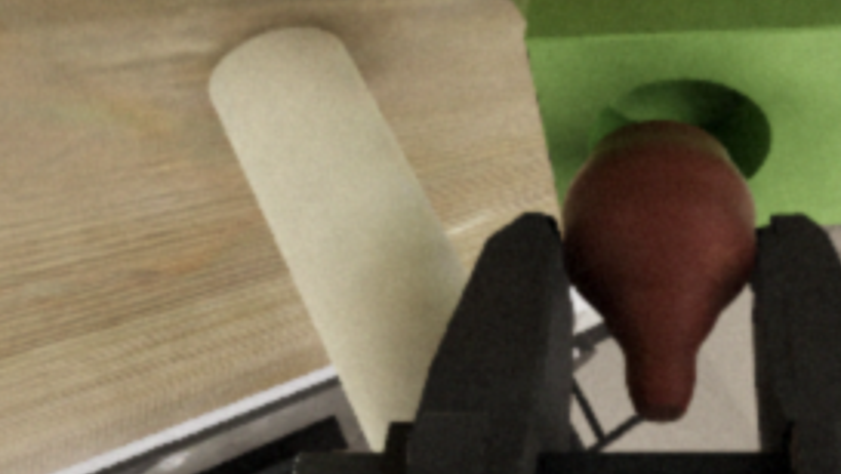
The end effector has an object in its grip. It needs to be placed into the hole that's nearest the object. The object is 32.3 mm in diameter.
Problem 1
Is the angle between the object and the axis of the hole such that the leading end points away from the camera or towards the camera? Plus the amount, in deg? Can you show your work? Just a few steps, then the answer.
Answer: Leading end at (657, 170)
30 mm back along its center line: (659, 320)
If it were straight, that would be at (661, 321)
The difference has a component of 1.6 px towards the camera
At about 3.32 px/mm, that's 1.6 / 3.32 = 0.5 mm
Its rear end leans asin(0.5 / 30) = 1° that way, so its leading end points away from the camera
=> 1° away
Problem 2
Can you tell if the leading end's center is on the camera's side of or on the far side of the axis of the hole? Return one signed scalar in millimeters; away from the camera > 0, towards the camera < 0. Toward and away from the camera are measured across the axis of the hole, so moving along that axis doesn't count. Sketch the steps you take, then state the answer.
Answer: Leading end at (657, 170), hole at (679, 145)
Gap along the axis ≈ 5.4 mm
Pushed straight in, it lands at (657, 147)
Its miss has a component of 1.0 px away from the camera
Scale that way ≈ 3.7 px/mm
Offset = 1.0 / 3.7 = 0.3 mm
=> 0.3
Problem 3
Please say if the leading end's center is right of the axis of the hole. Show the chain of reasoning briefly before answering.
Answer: Leading end at (657, 170), hole at (679, 145)
Gap along the axis ≈ 5.4 mm
Pushed straight in, it lands at (657, 147)
Its miss has a component of 22.2 px left
Scale that way ≈ 5.56 px/mm
Offset = 22.2 / 5.56 = 4.0 mm
=> No
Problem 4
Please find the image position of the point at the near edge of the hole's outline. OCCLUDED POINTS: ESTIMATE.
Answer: (678, 78)
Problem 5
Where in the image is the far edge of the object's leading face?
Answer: (660, 215)
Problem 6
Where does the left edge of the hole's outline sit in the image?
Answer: (588, 149)
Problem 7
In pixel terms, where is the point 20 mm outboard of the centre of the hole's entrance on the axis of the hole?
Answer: (683, 236)
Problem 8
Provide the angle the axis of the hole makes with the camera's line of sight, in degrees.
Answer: 48
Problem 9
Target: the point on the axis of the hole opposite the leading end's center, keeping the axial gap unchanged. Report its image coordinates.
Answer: (680, 168)
